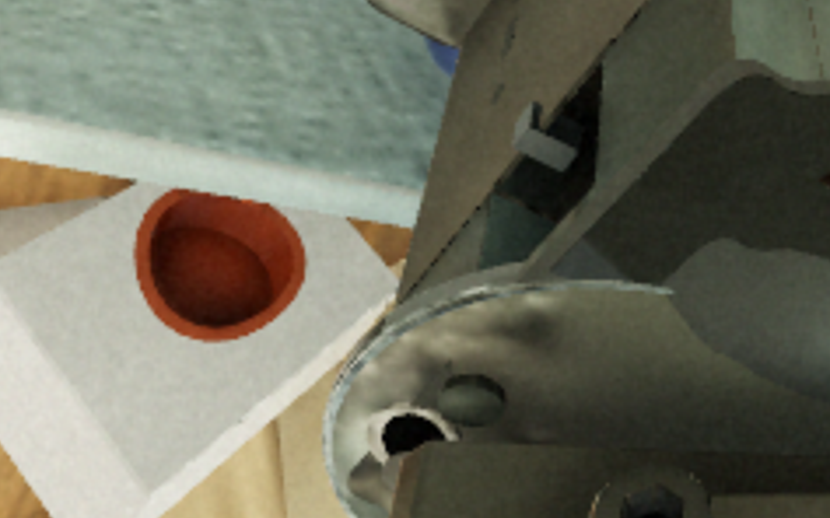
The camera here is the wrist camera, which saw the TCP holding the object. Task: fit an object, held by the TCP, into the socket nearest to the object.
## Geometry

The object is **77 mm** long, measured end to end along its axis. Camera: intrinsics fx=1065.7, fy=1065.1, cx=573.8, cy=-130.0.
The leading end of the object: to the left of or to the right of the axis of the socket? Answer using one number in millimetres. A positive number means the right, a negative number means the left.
14.6
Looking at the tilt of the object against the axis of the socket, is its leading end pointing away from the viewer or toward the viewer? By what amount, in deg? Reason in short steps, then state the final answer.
If it were straight, the object would be seen about 49° from end-on
It's seen about 64° from end-on
Its rear end leans 64 - 49 = 15° away from the viewer, so its leading end points toward the viewer
So: toward, 15°
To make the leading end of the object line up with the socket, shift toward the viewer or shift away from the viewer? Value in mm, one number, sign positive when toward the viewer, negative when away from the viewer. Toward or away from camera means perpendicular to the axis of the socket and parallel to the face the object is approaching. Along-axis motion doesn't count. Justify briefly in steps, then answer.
Leading end at (452, 73), socket at (222, 258)
Gap along the axis ≈ 77.5 mm
Pushed straight in, it lands at (270, 318)
Its miss has a component of 23.1 px toward the viewer
Scale that way ≈ 4.68 px/mm
Offset = 23.1 / 4.68 = 4.9 mm
So: -4.9
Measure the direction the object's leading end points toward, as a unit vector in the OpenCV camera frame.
[-0.53, 0.82, 0.23]
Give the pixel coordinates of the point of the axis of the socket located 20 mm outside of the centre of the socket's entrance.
(259, 201)
